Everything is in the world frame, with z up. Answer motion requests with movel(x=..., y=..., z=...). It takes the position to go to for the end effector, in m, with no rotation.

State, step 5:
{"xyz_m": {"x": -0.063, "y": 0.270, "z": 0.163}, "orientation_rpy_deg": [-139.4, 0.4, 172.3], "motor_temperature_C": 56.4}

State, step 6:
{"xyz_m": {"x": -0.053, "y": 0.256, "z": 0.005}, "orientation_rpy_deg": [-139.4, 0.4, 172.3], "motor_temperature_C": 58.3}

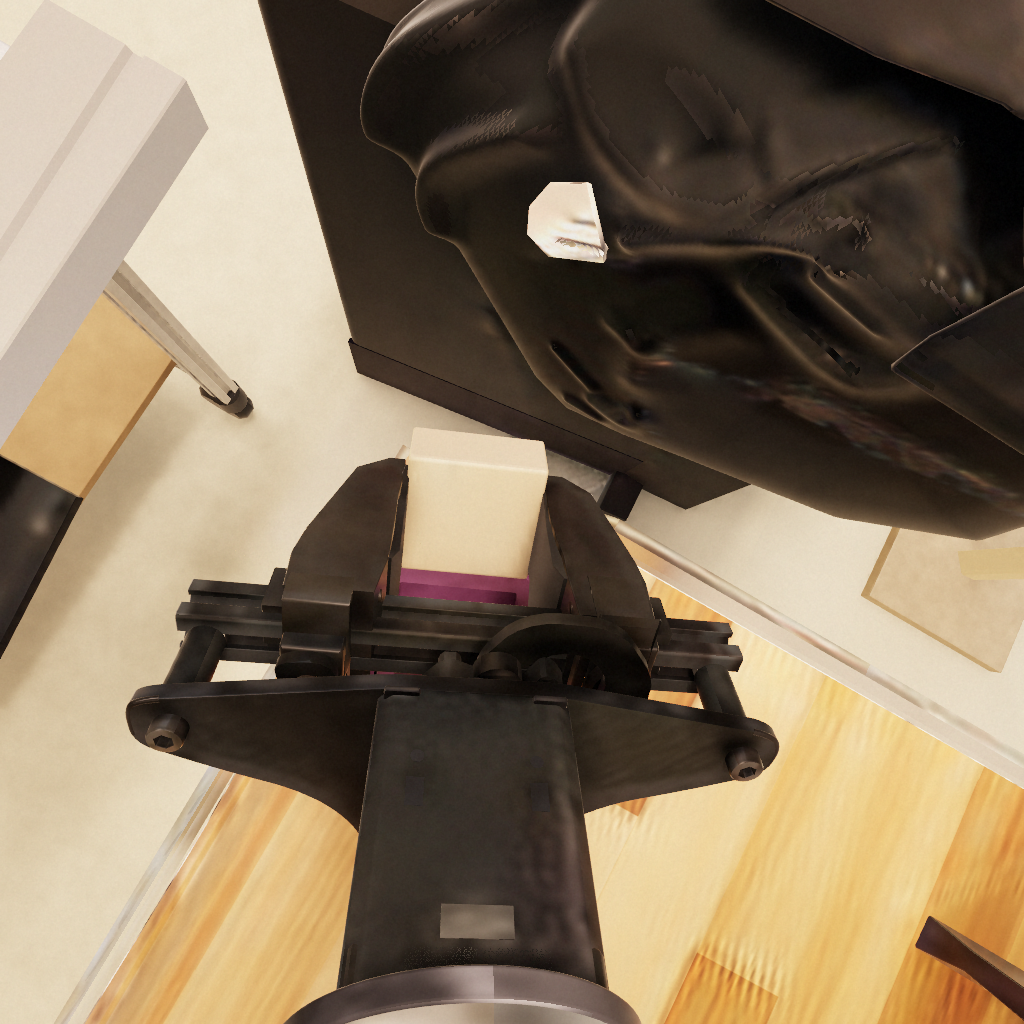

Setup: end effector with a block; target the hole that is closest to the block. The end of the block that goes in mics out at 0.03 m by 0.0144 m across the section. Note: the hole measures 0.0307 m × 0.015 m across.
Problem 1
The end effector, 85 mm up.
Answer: movel(x=-0.053, y=0.256, z=0.090)
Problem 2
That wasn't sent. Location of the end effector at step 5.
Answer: {"x": -0.063, "y": 0.270, "z": 0.163}
